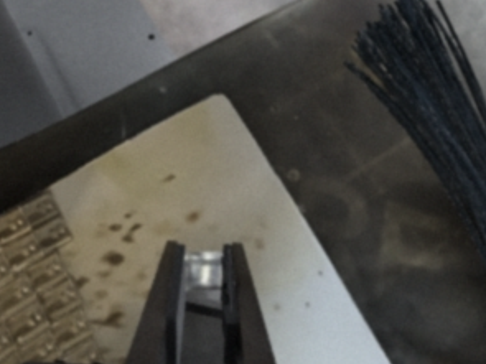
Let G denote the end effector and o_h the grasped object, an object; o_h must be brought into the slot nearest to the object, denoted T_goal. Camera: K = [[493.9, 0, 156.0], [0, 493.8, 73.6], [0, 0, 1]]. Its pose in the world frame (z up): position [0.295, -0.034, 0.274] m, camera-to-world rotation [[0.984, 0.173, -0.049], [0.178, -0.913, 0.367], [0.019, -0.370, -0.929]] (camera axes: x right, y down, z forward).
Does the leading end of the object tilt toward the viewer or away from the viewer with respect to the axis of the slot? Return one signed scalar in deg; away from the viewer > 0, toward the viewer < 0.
2
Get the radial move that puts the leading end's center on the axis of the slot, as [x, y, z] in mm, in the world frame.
[0.1, 0.0, 0.1]
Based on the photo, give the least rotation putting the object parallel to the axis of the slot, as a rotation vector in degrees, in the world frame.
[-1, 5, -9]
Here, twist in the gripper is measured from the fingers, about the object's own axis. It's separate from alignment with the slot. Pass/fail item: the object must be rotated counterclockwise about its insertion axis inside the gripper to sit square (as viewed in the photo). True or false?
False
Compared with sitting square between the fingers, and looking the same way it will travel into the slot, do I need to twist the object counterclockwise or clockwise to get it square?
clockwise
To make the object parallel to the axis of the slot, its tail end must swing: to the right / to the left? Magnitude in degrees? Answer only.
10° right
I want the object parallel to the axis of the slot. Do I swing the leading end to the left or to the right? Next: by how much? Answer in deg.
10° left
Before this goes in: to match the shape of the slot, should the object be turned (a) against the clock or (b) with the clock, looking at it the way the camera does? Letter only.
b
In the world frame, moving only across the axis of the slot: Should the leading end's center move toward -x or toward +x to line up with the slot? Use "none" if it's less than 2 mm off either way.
none
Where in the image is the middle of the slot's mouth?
(200, 309)
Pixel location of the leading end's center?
(204, 288)
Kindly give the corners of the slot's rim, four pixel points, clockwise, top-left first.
(177, 299), (224, 310), (225, 319), (176, 308)
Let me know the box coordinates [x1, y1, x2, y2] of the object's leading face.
[181, 284, 227, 292]
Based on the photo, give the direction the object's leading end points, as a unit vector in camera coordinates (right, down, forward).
[0.01, 1.00, 0.09]
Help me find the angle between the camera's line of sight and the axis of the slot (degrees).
61
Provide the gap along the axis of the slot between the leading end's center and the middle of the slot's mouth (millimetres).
8
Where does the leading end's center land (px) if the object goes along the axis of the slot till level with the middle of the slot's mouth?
(200, 309)
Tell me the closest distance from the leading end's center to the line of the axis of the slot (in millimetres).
0
